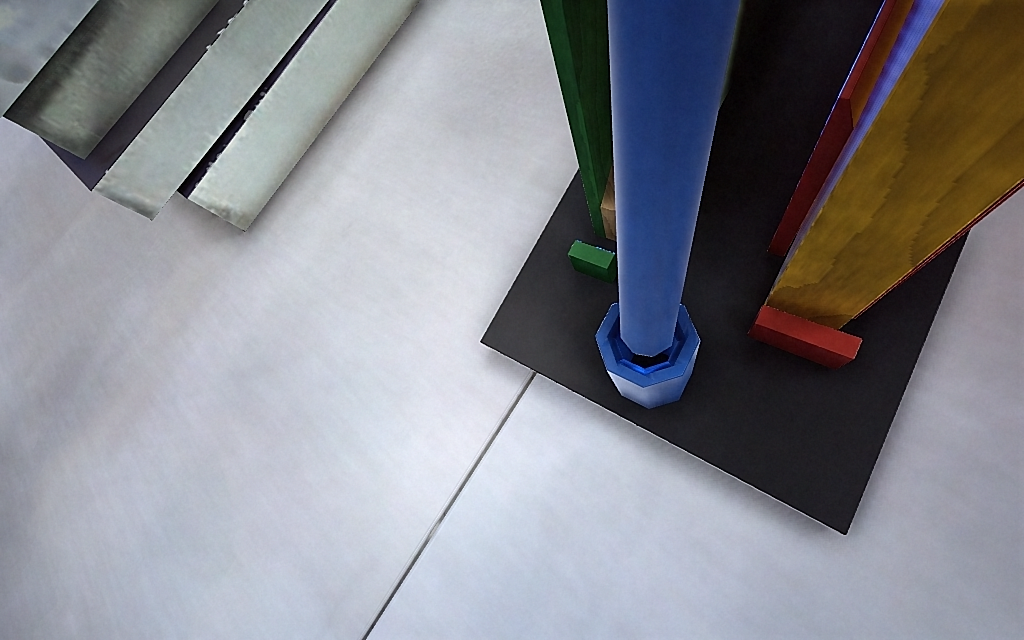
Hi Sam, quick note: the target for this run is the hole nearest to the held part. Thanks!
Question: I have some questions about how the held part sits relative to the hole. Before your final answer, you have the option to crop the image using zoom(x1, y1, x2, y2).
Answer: zoom(550, 290, 720, 460)
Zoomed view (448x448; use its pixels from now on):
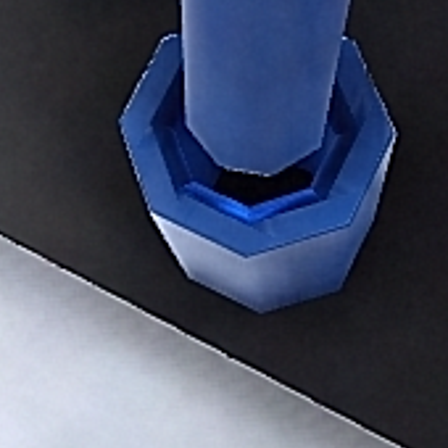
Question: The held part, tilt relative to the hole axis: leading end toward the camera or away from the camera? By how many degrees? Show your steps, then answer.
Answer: If it were straight, the held part would be seen about 16° from end-on
It's seen about 26° from end-on
Its rear end leans 26 - 16 = 10° away from the camera, so its leading end points toward the camera
So: Toward, 10°
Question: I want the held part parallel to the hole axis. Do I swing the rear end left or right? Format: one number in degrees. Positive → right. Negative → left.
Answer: -5
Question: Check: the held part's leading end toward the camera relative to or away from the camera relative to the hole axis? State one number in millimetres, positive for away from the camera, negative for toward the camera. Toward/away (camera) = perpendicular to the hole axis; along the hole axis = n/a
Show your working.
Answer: Leading end at [254, 131], hole at [251, 125]
Gap along the axis ≈ 1.0 mm
Pushed straight in, it lands at [255, 135]
Its miss has a component of 9.9 px toward the camera
Scale that way ≈ 13.13 px/mm
Offset = 9.9 / 13.13 = 0.8 mm
So: -0.8
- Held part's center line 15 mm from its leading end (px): [263, 22]
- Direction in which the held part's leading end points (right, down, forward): [0.24, 0.48, 0.84]
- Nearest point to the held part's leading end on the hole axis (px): [250, 122]
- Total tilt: 11°
